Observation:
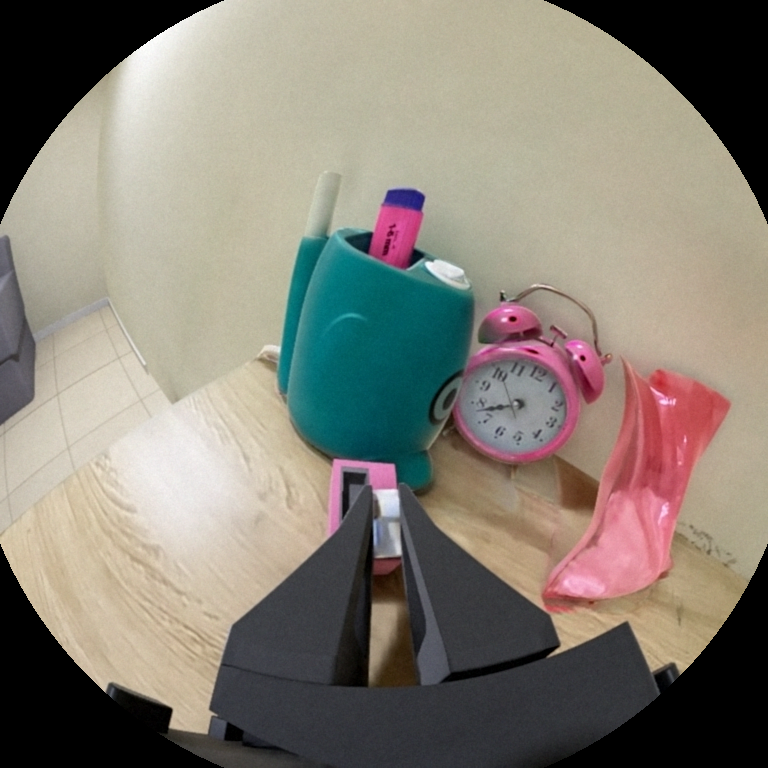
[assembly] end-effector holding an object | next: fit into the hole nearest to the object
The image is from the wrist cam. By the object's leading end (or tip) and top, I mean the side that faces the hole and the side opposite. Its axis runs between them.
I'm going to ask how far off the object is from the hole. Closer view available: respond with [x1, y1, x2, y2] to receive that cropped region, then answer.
[290, 440, 480, 630]
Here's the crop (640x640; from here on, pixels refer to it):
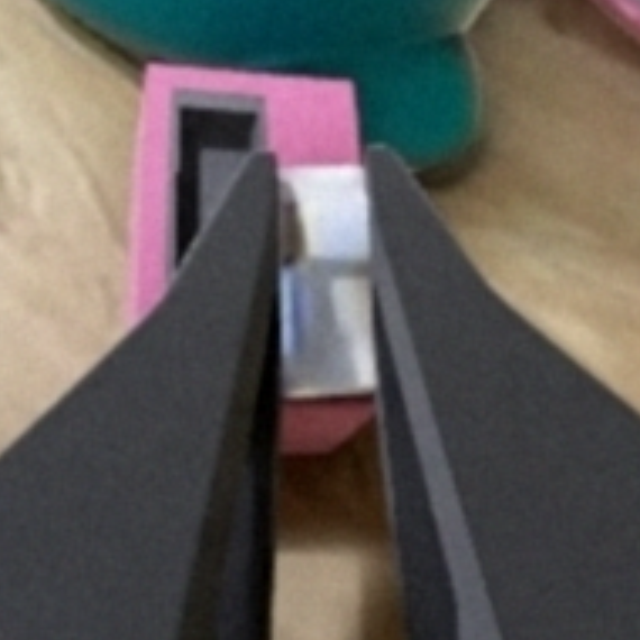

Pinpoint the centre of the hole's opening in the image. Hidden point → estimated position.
(218, 194)

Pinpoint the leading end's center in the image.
(318, 288)

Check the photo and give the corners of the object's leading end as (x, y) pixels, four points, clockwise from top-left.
(271, 186), (352, 185), (369, 392), (281, 396)

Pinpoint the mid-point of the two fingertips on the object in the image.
(321, 187)

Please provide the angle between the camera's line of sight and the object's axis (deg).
14°

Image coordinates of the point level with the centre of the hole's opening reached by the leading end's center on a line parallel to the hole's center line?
(302, 313)

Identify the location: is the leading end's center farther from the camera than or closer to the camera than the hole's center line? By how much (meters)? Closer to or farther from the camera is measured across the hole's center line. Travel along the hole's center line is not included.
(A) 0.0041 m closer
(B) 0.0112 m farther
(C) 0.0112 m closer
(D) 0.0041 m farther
C

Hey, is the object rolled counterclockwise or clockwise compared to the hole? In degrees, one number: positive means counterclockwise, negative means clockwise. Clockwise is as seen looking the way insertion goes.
+2

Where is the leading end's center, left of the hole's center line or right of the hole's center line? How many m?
Right, 0.0161 m

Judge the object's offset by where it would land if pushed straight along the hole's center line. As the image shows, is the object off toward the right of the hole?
Yes

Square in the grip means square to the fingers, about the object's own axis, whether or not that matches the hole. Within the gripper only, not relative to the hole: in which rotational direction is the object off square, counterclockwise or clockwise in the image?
Counterclockwise

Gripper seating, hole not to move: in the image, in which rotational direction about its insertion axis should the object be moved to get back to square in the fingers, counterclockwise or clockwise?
Clockwise

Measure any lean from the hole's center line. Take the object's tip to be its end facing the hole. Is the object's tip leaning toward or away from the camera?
It's leaning away from the camera.
